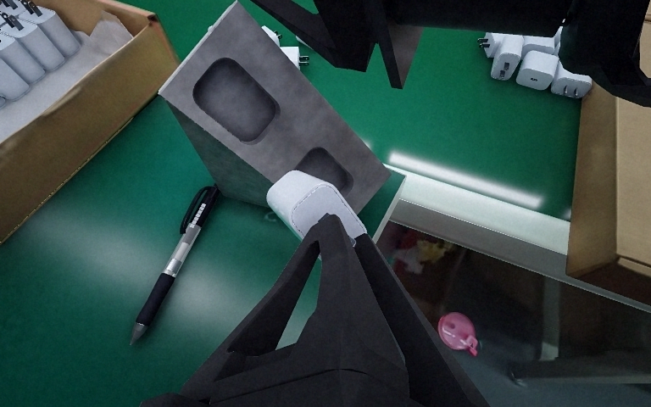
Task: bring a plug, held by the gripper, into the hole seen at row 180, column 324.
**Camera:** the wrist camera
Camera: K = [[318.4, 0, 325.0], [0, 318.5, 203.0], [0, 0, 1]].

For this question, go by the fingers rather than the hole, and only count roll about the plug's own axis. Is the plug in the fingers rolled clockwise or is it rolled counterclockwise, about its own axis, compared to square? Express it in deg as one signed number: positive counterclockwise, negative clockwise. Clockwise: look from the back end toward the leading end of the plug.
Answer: -10
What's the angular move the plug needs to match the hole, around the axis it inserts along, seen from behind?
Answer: 11 degrees counterclockwise
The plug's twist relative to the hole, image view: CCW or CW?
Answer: CW
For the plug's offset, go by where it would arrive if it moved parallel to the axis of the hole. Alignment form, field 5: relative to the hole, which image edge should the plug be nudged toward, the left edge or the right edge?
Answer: Right edge
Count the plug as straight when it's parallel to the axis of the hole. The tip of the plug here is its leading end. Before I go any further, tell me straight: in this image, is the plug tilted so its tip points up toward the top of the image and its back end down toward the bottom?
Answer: No
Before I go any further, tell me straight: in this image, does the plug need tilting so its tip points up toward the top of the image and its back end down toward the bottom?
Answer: Yes
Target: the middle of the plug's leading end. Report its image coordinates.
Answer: (300, 206)
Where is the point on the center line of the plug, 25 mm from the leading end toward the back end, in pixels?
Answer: (316, 217)
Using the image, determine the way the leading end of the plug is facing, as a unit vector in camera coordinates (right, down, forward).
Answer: [-0.40, -0.22, 0.89]
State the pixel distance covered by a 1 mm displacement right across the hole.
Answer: 1.3
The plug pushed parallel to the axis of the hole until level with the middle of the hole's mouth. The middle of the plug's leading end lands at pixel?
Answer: (282, 187)
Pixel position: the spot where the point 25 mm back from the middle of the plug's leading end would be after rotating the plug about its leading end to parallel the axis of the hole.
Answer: (317, 224)
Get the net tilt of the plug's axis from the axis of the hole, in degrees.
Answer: 9 degrees
